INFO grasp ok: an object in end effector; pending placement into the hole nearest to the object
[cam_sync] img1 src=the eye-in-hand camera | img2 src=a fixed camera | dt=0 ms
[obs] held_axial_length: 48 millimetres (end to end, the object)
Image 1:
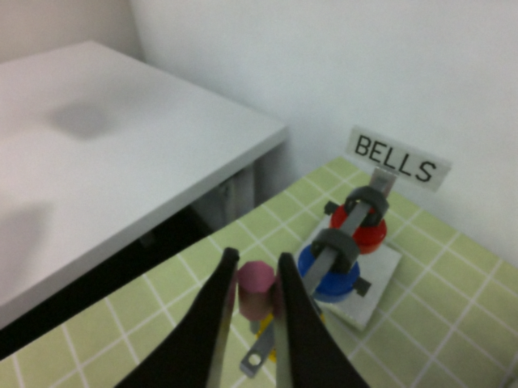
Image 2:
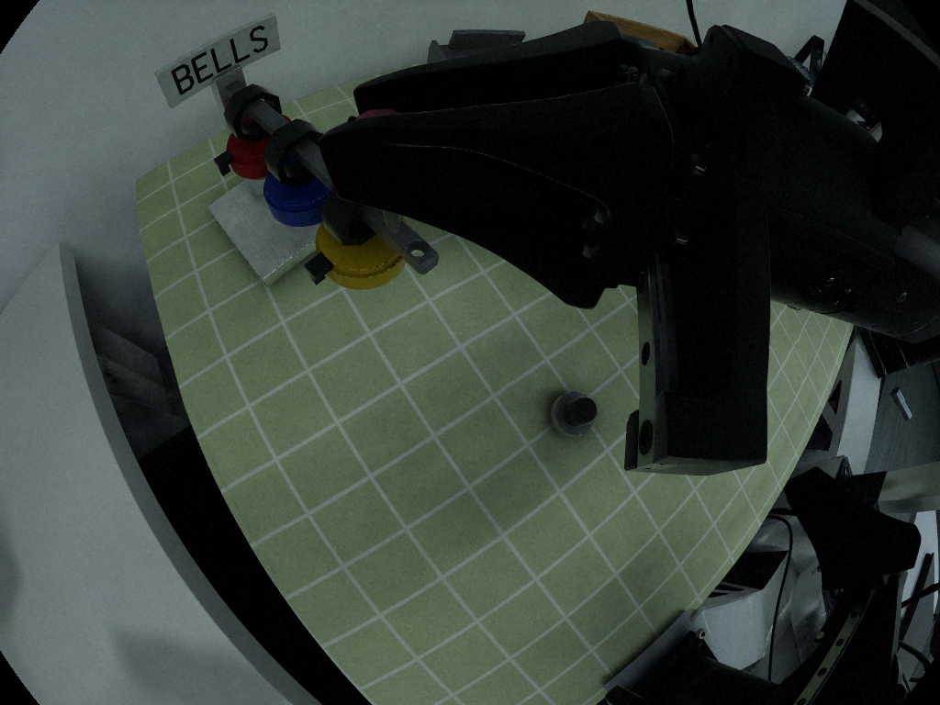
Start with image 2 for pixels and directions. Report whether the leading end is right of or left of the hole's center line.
left
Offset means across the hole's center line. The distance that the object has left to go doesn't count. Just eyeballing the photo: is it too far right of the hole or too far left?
It's too far left.
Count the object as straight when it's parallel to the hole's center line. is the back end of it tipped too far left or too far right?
left
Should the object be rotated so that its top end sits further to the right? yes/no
yes
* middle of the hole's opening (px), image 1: (254, 357)
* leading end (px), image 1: (254, 332)
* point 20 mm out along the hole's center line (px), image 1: (255, 345)
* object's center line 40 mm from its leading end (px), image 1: (255, 287)
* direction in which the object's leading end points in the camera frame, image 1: [-0.02, 0.77, 0.63]
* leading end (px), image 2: (395, 231)
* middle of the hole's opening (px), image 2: (418, 248)
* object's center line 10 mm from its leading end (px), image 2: (391, 213)
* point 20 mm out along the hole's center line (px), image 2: (422, 216)
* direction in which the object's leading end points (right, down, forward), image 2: [-0.05, 0.32, 0.95]
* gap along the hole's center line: 9.1 mm
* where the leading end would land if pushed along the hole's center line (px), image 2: (394, 245)
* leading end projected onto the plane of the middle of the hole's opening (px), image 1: (254, 338)
